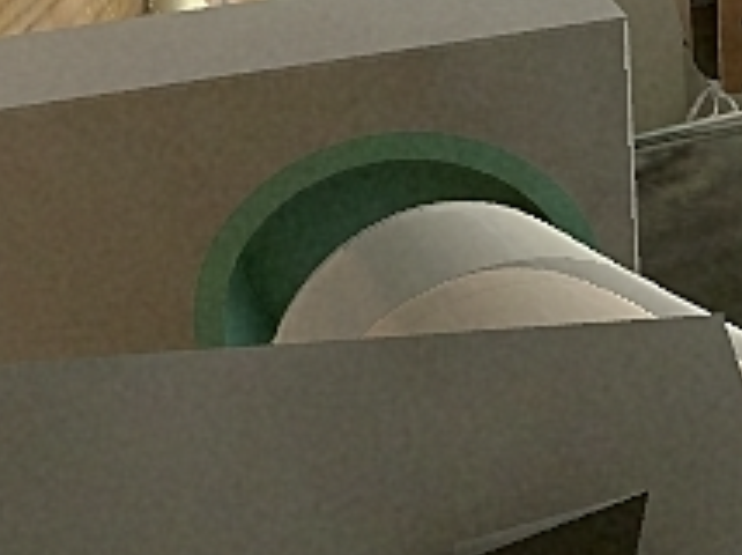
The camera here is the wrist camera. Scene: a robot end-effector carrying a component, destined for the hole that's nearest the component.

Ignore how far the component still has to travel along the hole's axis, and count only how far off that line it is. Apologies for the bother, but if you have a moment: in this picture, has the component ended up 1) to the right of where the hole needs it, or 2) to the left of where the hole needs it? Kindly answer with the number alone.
1
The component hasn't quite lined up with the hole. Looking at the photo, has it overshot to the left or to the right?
It has overshot to the right.
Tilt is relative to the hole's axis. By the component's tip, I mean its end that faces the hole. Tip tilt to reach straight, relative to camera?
6° toward the camera.
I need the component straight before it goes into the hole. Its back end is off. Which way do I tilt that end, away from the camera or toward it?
Away from the camera.
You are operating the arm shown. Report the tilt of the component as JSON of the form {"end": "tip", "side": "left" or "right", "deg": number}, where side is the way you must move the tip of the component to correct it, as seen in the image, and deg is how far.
{"end": "tip", "side": "right", "deg": 13}
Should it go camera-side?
No.
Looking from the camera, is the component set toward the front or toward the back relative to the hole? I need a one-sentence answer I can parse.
It is set toward the front.
